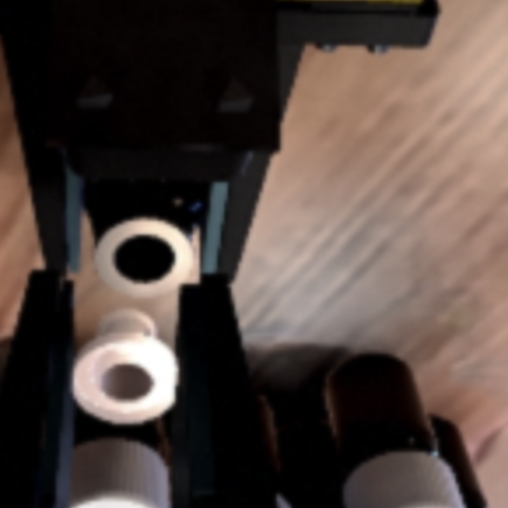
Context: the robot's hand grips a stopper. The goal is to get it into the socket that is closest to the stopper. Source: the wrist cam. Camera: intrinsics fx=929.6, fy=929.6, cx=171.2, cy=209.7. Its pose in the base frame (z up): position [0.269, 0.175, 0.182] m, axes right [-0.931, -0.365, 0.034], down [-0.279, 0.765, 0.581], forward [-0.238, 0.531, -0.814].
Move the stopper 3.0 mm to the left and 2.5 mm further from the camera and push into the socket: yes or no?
No. That move goes the wrong way. Tilt the stopper's back end 3 deg further from the camera, pivoting on its leading end. Shift the stopper 3.0 mm to the right and 2.5 mm further from the camera. Then push it straight in.
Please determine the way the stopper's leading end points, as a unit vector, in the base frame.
[-0.03, 0.05, -1.00]
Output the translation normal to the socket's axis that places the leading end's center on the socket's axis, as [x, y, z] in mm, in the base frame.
[-3.7, 1.3, 0.0]
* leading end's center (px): [127, 331]
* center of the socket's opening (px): [144, 259]
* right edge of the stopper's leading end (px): [157, 331]
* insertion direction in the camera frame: [-0.03, -0.58, 0.81]
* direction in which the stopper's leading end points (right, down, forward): [-0.03, -0.53, 0.85]
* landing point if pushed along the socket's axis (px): [127, 248]
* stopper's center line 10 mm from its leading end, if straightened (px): [126, 375]
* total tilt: 3 deg
